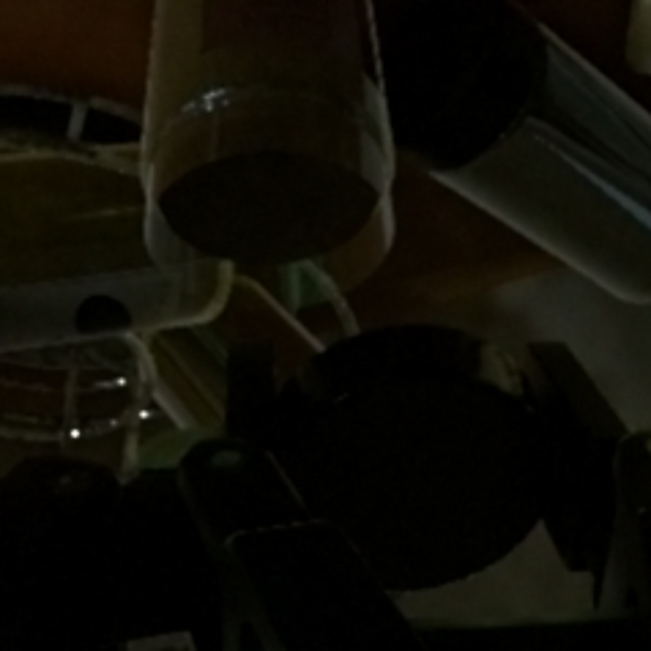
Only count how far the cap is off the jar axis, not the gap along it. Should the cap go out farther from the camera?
No

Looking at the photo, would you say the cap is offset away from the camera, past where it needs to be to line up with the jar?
Yes

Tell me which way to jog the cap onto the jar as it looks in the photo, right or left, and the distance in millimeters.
Left, 18.8 millimeters

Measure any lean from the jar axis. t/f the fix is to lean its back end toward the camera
false

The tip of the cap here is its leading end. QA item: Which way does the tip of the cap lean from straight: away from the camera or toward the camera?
The tip leans 22° away from the camera.

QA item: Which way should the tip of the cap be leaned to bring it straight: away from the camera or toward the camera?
The tip should be leaned 22° toward the camera.
